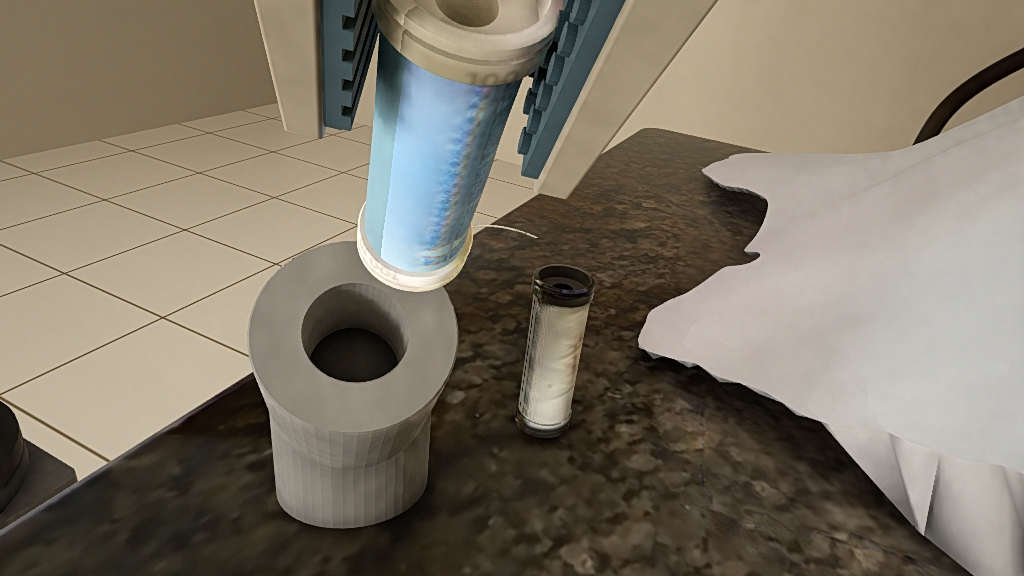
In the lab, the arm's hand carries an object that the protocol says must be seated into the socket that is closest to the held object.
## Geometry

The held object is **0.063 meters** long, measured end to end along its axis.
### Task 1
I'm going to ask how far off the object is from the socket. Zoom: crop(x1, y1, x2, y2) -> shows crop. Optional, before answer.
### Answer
crop(90, 0, 650, 560)
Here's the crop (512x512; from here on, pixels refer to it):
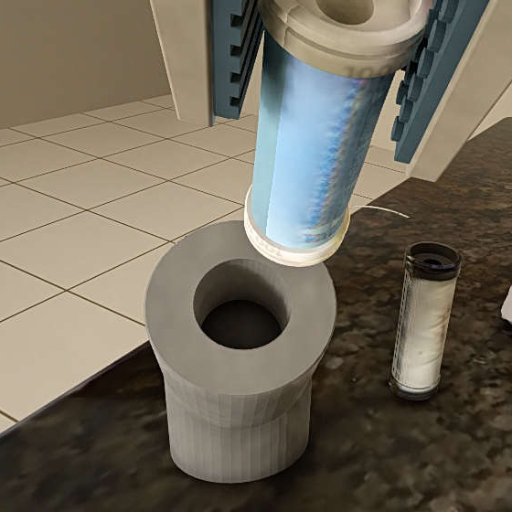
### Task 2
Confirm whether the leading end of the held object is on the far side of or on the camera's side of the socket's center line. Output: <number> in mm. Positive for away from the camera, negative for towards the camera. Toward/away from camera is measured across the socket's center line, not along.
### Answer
7.6
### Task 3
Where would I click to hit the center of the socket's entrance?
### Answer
(244, 302)
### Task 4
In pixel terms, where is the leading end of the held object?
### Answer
(295, 221)
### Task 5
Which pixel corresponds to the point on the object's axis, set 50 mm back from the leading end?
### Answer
(335, 41)
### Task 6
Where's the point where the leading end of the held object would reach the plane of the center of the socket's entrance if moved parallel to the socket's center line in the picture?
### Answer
(283, 278)
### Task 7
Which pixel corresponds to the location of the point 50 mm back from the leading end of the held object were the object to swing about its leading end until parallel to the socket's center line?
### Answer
(335, 43)
